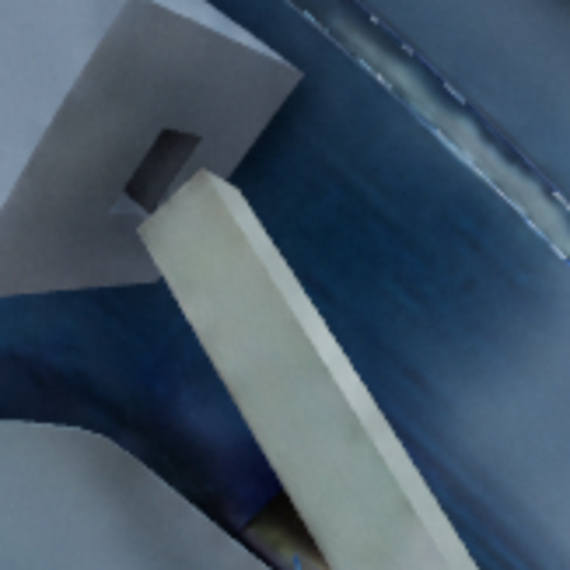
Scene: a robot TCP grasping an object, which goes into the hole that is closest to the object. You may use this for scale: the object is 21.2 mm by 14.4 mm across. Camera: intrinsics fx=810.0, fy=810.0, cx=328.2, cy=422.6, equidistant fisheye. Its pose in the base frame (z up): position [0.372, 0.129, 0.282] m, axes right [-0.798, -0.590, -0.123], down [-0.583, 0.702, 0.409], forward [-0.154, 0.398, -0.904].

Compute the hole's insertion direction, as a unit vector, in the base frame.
[0.95, 0.00, -0.32]
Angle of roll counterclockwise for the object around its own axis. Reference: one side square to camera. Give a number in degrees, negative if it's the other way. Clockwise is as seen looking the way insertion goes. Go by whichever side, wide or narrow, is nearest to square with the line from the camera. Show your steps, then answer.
Across its leading end, its midline runs from (156, 237) to (219, 176)
Square to the camera, that would run from (148, 231) to (226, 184)
So it's rolled about 21° counterclockwise
So: +21
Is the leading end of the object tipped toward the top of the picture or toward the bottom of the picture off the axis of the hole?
up
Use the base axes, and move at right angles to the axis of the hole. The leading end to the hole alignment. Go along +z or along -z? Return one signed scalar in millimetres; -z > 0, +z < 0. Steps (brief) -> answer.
Move toward the bottom of the picture ≈ -1.1 mm, along [0.10, 0.95, 0.31]
Move to the far side ≈ 5.2 mm, along [-0.30, 0.33, -0.90]
z: -1.1 × 0.31 + 5.2 × -0.9 = -5.0 mm
So: +5.0
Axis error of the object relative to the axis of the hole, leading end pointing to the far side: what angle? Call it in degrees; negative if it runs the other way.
+14
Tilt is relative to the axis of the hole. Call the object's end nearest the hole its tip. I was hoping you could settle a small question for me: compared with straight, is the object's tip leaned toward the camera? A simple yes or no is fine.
No
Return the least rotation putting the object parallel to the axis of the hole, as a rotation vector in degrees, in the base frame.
[2, -18, 7]
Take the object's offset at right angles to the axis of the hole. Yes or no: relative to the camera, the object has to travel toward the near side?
No
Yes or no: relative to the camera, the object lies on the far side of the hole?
No
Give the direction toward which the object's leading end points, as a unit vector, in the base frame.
[0.80, -0.13, -0.58]
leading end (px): (187, 207)
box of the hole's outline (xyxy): [108, 127, 203, 215]
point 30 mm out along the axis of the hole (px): (239, 248)
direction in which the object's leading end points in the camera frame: [-0.49, -0.80, 0.35]
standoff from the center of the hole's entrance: 15.2 mm
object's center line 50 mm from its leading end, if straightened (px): (342, 349)
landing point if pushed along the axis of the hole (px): (145, 170)
